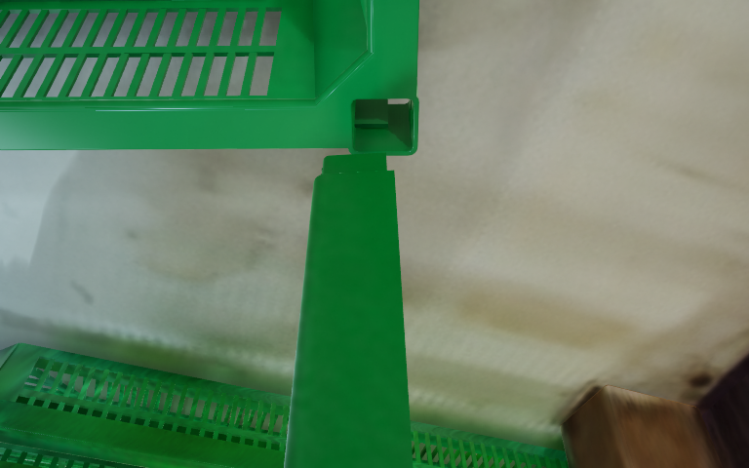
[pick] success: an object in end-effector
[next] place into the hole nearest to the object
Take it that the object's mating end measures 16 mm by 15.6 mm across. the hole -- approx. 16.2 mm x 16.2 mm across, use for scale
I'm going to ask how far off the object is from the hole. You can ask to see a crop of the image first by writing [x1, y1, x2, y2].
[200, 60, 530, 390]
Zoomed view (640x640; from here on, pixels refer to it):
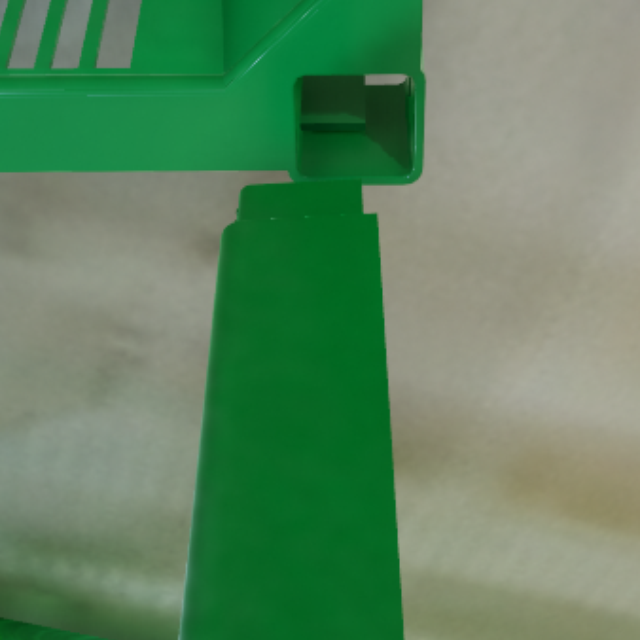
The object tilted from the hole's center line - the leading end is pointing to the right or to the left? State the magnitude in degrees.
Left, 1.1 deg
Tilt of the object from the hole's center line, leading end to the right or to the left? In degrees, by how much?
Left, 1.1 deg
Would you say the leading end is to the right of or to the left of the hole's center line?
Left
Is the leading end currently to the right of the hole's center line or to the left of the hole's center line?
Left
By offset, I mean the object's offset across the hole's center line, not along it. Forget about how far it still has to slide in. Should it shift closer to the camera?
Yes
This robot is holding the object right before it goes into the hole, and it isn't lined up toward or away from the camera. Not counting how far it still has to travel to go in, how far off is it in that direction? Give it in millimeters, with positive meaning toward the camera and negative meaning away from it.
-5.7 mm
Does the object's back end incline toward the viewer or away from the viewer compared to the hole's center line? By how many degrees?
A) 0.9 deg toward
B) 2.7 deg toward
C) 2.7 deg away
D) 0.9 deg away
B
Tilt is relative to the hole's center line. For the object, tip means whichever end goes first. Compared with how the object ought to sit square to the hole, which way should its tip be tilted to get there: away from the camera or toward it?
Toward it
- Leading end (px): (304, 232)
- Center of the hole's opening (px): (354, 128)
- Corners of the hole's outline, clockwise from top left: (293, 75), (415, 75), (412, 177), (297, 178)
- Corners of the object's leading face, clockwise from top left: (238, 184), (361, 177), (367, 279), (250, 285)
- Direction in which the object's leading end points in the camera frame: [-0.01, -0.61, 0.80]
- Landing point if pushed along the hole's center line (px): (307, 162)
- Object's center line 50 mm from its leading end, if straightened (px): (290, 520)
